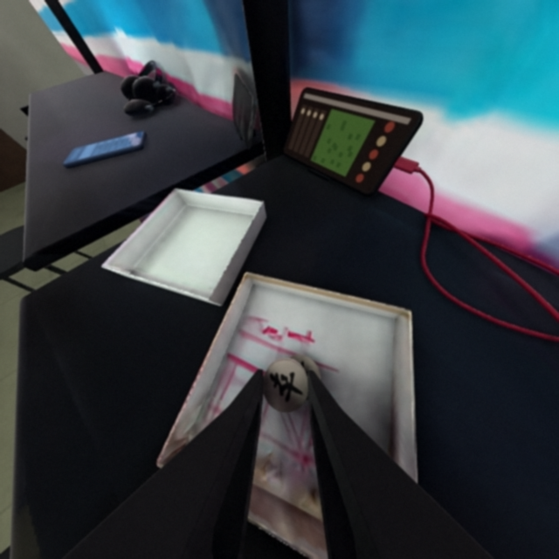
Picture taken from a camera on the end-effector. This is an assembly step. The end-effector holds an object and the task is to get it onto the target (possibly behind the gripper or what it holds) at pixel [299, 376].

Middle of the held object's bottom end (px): (285, 380)
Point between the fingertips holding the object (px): (285, 378)
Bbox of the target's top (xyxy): [279, 354, 320, 401]
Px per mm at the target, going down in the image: 1.8
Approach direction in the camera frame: [0.11, 0.49, 0.87]
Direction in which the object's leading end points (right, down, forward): [0.04, 0.30, 0.95]
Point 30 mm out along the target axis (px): (299, 376)
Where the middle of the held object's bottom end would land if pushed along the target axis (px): (286, 380)
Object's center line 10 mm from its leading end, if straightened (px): (284, 381)

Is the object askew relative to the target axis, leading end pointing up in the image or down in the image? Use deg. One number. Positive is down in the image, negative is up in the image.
-11

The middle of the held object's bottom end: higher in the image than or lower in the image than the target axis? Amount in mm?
Lower, 2.2 mm

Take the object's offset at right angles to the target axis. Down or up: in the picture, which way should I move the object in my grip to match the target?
up

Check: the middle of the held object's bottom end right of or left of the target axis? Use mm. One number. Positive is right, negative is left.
-8.8

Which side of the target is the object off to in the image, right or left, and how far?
Left, 8.8 mm
